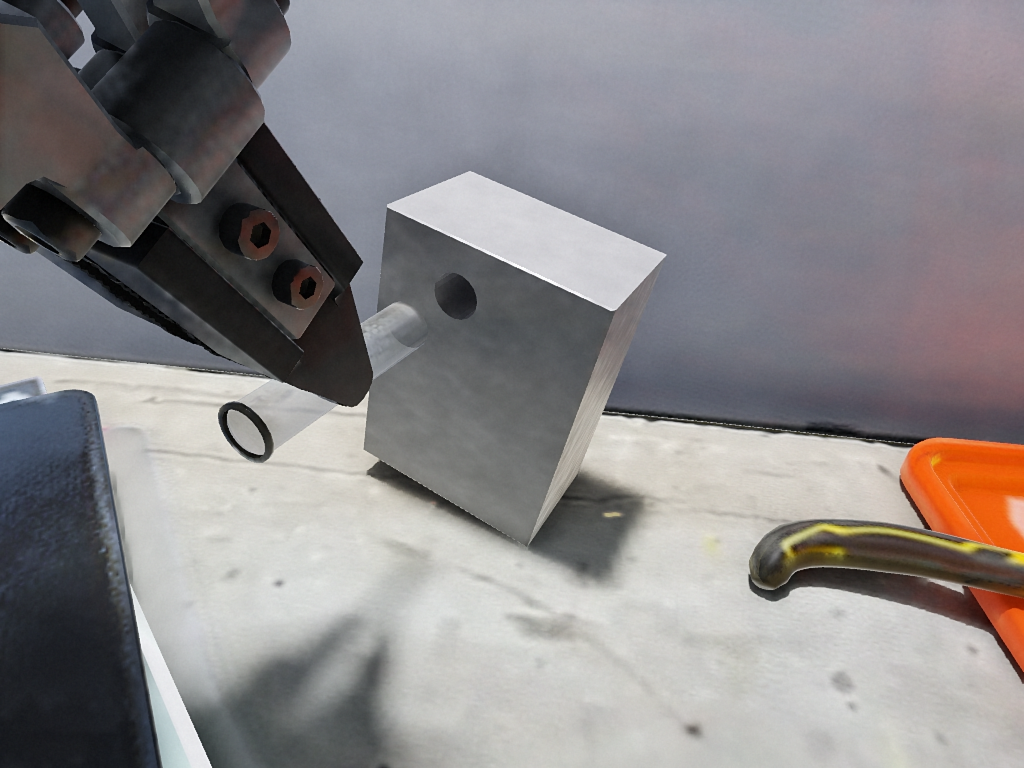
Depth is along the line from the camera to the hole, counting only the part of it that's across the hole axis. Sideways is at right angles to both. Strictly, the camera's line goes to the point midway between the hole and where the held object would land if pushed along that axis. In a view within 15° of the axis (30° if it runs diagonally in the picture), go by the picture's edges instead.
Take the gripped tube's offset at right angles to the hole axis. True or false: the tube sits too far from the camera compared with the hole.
True

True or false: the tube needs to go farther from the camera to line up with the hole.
False

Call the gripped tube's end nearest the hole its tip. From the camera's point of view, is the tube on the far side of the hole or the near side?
The far side
